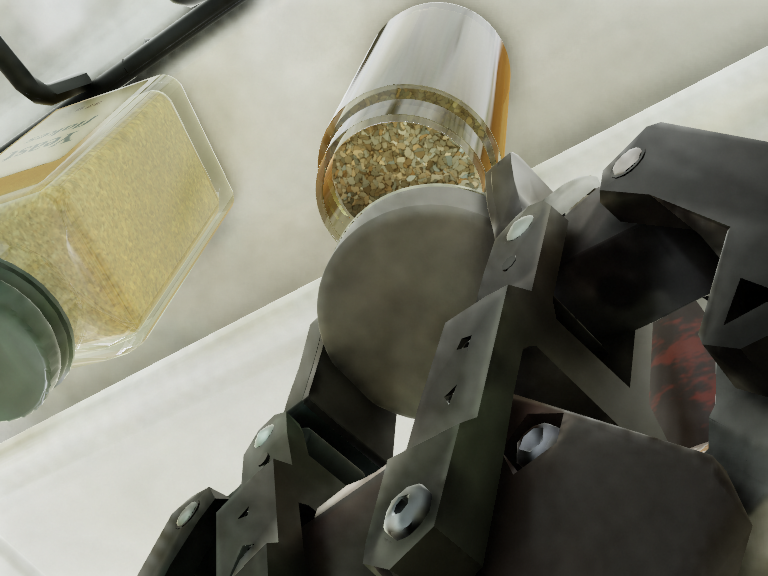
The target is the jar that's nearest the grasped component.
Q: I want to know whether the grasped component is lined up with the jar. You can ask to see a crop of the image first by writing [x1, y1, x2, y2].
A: [220, 30, 630, 440]
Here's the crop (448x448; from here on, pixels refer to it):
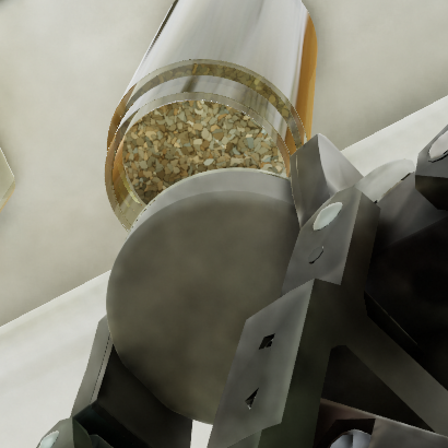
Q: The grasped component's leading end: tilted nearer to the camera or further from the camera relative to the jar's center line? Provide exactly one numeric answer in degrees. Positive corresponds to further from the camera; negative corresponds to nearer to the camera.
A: 9
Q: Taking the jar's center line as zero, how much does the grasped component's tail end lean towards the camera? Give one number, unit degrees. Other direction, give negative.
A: 9
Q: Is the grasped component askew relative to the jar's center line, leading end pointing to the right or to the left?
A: right
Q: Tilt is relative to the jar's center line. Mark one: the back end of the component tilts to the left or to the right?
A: left
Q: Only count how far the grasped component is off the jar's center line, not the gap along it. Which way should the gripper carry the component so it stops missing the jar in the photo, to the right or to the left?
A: It should carry it to the left.
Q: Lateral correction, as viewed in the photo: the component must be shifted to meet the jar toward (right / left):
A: Left
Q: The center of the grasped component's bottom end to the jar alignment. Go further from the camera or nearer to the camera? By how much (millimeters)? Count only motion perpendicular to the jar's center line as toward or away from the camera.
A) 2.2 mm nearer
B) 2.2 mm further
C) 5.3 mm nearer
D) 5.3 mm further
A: C
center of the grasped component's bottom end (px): (240, 286)
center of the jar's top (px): (198, 184)
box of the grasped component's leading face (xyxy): [118, 167, 365, 393]
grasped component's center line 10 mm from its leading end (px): (234, 309)
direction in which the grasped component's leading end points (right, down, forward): [0.15, -0.39, 0.91]
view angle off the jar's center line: 27°
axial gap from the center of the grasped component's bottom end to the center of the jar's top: 25.4 mm
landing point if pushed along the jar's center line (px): (251, 220)
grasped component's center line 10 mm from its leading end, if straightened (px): (234, 316)
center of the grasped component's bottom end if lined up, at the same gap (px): (180, 247)
